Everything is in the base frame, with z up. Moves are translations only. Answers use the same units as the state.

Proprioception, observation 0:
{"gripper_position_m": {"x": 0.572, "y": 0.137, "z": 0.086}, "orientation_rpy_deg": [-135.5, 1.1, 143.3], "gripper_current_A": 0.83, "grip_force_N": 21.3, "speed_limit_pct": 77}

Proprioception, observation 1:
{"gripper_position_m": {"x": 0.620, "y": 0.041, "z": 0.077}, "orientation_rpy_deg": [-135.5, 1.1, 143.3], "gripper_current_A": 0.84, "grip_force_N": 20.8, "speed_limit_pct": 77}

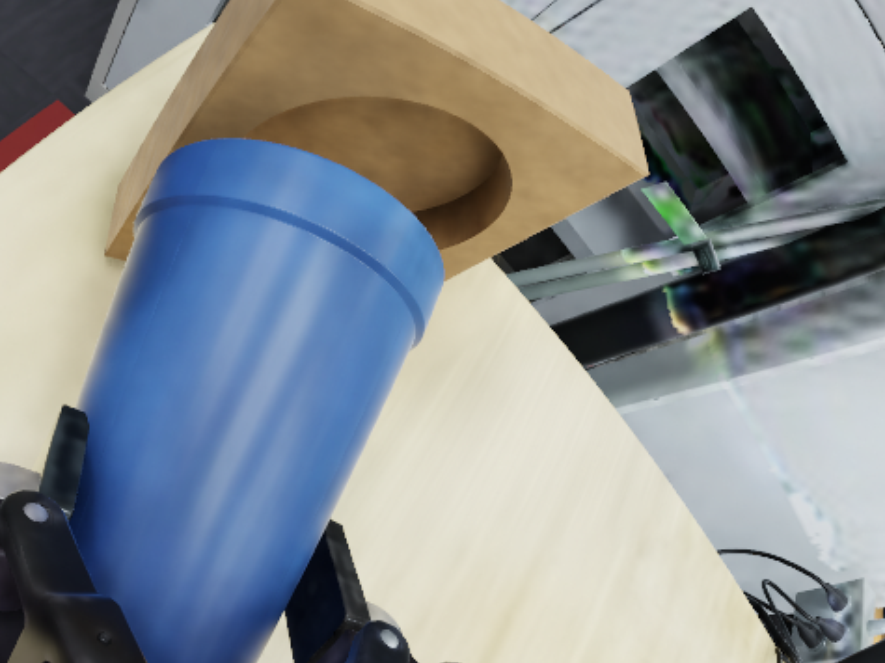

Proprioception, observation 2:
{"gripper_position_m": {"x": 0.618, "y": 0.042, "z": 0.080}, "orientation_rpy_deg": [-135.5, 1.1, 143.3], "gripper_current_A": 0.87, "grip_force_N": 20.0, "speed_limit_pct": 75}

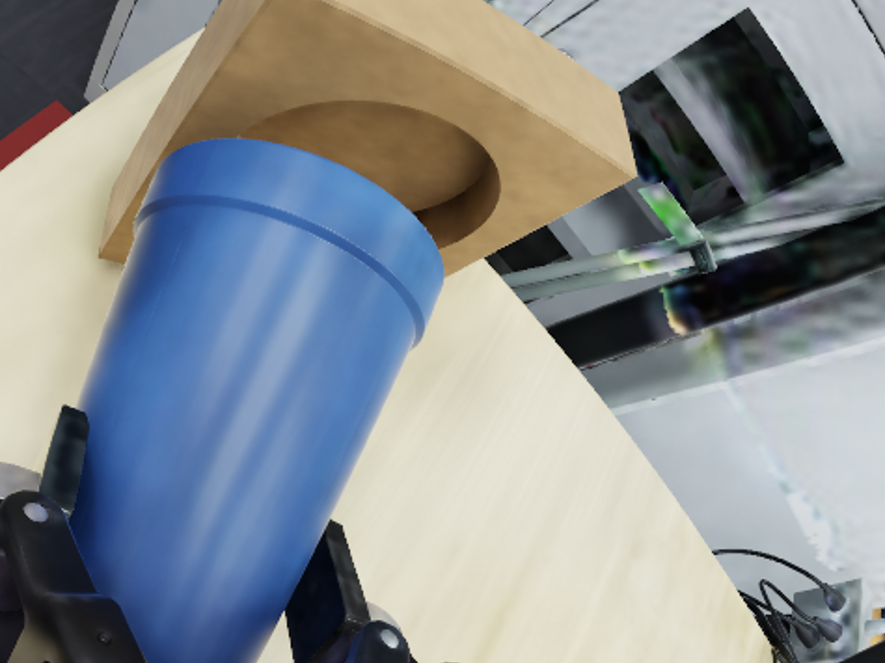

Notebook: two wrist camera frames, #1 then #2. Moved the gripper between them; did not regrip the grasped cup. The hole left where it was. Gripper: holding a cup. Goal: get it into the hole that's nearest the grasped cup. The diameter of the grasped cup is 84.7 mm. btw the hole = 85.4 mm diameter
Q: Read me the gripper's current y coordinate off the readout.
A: 0.042
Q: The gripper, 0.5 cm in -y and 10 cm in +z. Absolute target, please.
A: {"x": 0.618, "y": 0.037, "z": 0.180}
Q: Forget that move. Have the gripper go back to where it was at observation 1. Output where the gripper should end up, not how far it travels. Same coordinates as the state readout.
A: {"x": 0.620, "y": 0.041, "z": 0.077}
